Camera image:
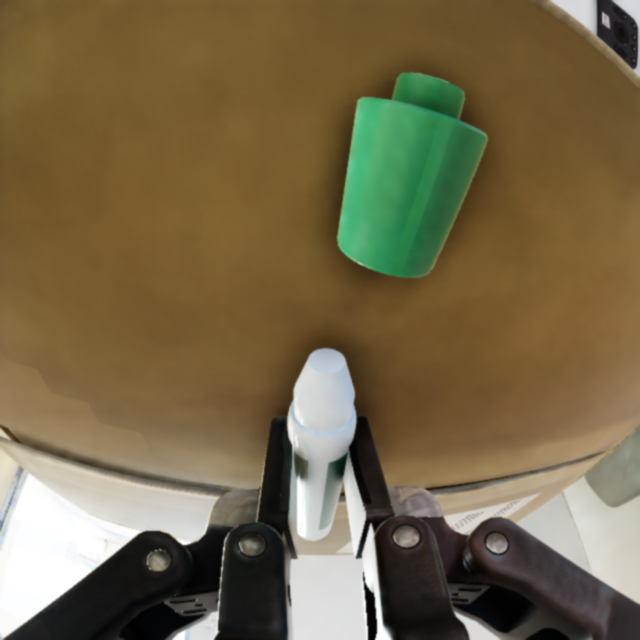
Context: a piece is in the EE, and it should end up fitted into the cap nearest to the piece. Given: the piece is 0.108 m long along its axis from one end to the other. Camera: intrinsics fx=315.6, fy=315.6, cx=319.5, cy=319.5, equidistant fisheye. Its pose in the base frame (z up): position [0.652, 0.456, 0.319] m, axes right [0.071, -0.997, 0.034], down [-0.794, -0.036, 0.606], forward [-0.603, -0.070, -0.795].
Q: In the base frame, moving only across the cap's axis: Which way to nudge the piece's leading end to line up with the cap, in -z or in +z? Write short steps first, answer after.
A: Move right ≈ 4.6 mm, along [-0.11, -0.95, 0.28]
Move away from the camera ≈ -0.8 mm, along [-0.03, -0.28, -0.96]
z: 4.6 × 0.28 + -0.8 × -0.96 = 2.1 mm
=> +z

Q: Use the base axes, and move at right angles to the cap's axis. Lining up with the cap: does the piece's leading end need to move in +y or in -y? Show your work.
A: Move right ≈ 4.6 mm, along [-0.11, -0.95, 0.28]
Move away from the camera ≈ -0.8 mm, along [-0.03, -0.28, -0.96]
y: 4.6 × -0.95 + -0.8 × -0.28 = -4.1 mm
=> -y

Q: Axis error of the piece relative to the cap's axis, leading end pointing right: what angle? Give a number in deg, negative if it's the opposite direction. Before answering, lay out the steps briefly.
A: Leading end at (326, 360)
50 mm back along its center line: (317, 471)
If it were straight, that would be at (297, 465)
The difference has a component of 21.1 px right
At about 3.04 px/mm, that's 21.1 / 3.04 = 6.9 mm
Its rear end leans asin(6.9 / 50) = 8° that way, so its leading end points left
=> -8

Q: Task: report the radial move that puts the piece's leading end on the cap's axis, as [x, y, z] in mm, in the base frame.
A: [-0.5, -4.2, 2.1]

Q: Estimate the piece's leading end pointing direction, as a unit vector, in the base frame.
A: [1.00, 0.02, -0.04]

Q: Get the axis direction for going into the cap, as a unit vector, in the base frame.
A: [0.99, -0.11, 0.00]
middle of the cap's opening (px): (385, 252)
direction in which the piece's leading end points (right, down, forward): [0.05, -0.82, -0.57]
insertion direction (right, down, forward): [0.18, -0.79, -0.59]
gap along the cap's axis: 27.1 mm
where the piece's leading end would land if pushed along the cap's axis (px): (358, 243)
